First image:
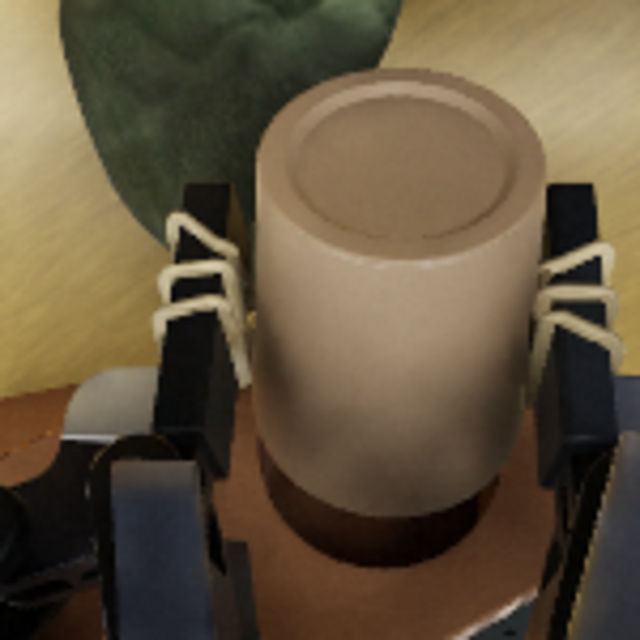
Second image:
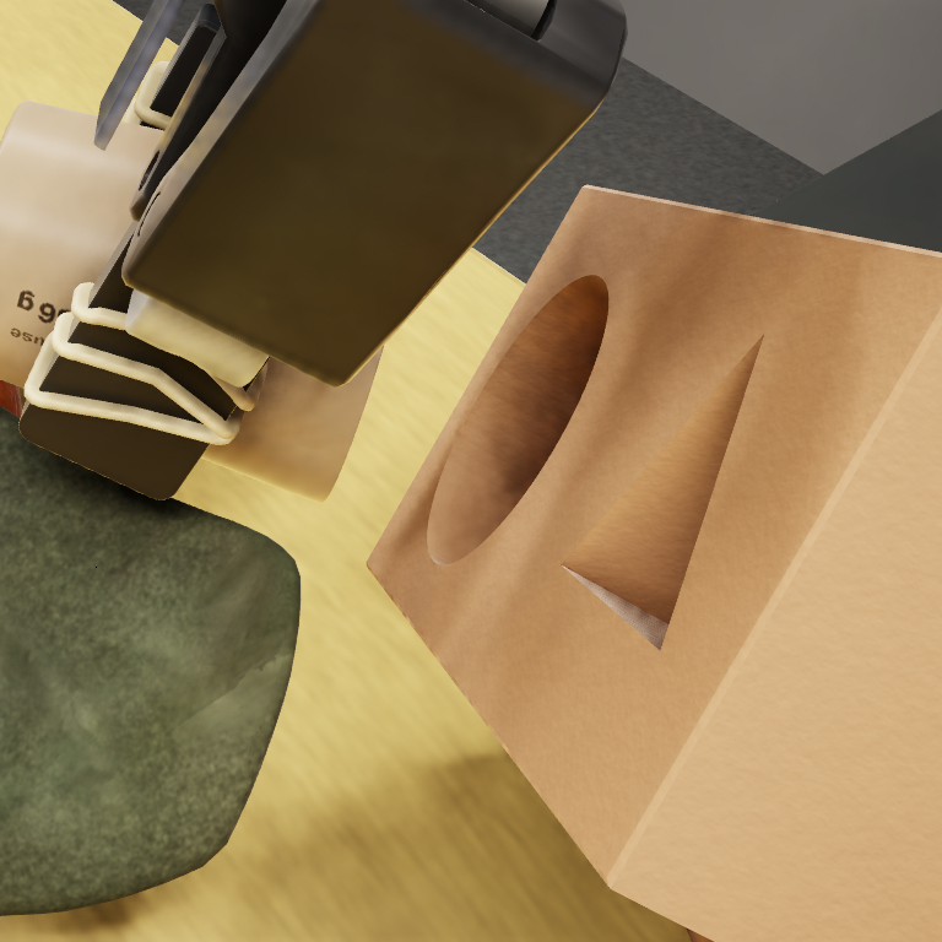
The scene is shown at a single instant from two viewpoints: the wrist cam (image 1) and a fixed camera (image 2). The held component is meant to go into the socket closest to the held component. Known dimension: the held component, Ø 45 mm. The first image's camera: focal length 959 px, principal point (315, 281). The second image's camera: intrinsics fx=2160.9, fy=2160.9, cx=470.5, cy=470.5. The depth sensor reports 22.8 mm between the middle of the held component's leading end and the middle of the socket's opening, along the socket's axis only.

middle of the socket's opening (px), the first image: (379, 443)
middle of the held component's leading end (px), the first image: (387, 394)
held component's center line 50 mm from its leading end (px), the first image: (399, 176)
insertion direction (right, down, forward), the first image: [0.02, 0.43, 0.90]
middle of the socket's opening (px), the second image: (514, 418)
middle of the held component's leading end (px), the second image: (368, 346)
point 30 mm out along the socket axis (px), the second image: (330, 313)
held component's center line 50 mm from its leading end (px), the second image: (12, 238)
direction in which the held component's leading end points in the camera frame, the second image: [0.95, 0.28, 0.15]
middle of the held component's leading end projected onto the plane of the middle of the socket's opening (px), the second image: (507, 425)
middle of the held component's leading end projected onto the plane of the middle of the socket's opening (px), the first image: (382, 433)
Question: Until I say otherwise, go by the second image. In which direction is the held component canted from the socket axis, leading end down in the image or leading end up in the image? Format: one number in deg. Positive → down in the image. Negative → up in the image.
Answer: -13
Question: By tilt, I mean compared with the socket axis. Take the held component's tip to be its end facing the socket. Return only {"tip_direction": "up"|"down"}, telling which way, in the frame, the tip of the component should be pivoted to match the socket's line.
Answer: {"tip_direction": "down"}
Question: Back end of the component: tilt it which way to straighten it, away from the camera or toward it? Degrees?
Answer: Toward the camera, 7°
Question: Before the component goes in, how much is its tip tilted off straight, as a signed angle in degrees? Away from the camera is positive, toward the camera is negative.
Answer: -7°
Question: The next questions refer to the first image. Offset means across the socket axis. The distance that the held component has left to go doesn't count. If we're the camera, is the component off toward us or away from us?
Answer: away from us
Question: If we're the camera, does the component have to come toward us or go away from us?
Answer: toward us
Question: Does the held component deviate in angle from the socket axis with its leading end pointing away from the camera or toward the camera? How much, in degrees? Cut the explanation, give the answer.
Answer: toward, 14°
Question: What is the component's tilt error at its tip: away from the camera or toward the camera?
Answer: The tip is off by 14° toward the camera.
